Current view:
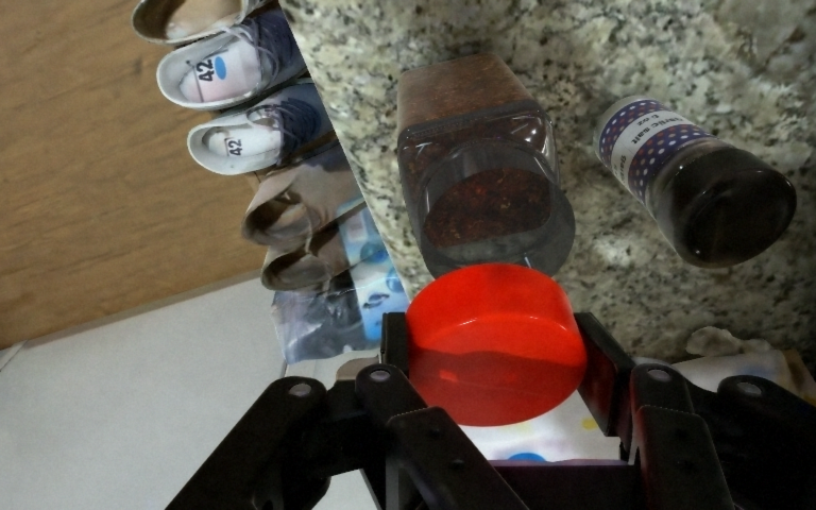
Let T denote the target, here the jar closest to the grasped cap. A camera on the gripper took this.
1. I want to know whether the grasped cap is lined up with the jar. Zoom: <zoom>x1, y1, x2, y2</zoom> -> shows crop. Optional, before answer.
<zoom>310, 110, 710, 510</zoom>
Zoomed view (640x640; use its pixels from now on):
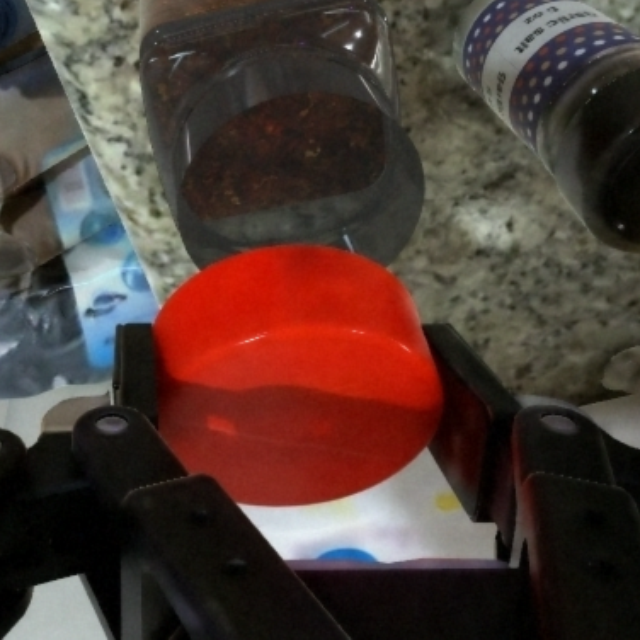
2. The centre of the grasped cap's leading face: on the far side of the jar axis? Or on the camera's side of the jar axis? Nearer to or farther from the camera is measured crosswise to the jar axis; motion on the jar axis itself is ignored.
Far side
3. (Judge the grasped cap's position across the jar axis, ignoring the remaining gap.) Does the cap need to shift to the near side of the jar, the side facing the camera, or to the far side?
near
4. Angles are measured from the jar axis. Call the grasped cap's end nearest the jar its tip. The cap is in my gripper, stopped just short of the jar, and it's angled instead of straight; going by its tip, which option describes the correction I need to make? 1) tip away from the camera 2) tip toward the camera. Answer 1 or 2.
1
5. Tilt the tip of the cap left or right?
Left
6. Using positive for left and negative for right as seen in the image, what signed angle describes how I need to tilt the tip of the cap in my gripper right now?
2°
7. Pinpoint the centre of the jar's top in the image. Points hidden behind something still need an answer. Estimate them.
(300, 208)
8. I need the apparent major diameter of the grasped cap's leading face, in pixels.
269
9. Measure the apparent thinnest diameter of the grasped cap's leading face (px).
179
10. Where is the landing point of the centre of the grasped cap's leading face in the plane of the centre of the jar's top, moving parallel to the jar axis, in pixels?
(273, 309)
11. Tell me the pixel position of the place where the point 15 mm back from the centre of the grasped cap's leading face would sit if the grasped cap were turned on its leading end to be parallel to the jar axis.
(292, 394)
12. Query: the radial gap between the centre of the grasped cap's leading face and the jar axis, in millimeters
26.1
